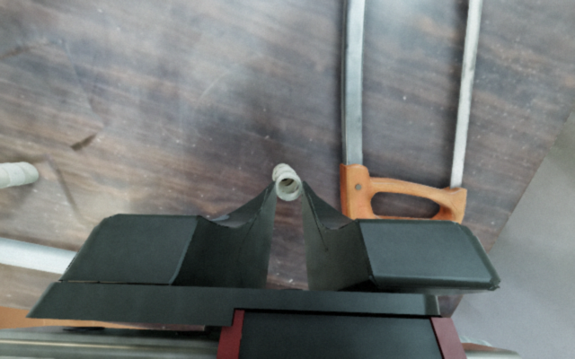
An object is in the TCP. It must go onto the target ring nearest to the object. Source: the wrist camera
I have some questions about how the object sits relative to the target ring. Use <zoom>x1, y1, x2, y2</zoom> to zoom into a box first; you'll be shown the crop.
<zoom>230, 130, 330, 230</zoom>
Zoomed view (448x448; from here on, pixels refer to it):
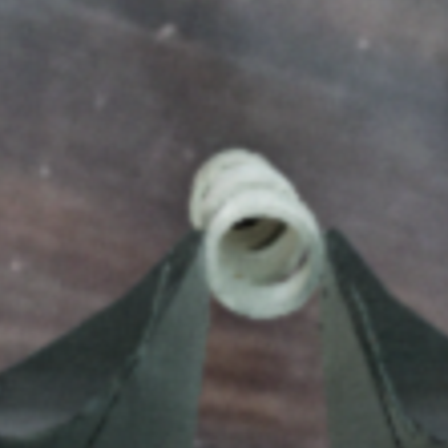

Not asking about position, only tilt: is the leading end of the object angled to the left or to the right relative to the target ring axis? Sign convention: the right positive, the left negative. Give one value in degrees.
5

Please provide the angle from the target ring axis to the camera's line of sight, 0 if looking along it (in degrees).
15 degrees

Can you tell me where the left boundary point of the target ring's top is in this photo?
[197, 235]

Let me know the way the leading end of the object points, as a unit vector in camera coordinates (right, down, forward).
[0.04, -0.30, 0.95]

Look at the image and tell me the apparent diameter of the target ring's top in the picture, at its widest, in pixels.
110 px

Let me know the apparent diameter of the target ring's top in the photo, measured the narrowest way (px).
105 px

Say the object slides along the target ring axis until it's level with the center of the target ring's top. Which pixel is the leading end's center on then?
[262, 236]

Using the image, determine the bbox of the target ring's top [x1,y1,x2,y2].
[198, 181, 307, 286]

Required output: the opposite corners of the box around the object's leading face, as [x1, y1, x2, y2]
[207, 188, 321, 296]

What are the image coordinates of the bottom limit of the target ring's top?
[253, 287]

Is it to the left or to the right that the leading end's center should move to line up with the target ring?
left

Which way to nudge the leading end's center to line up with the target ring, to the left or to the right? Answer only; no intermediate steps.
left

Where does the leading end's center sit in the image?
[263, 243]

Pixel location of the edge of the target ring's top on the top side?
[253, 180]

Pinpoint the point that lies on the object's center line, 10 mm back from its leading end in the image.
[262, 261]

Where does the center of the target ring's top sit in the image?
[253, 234]
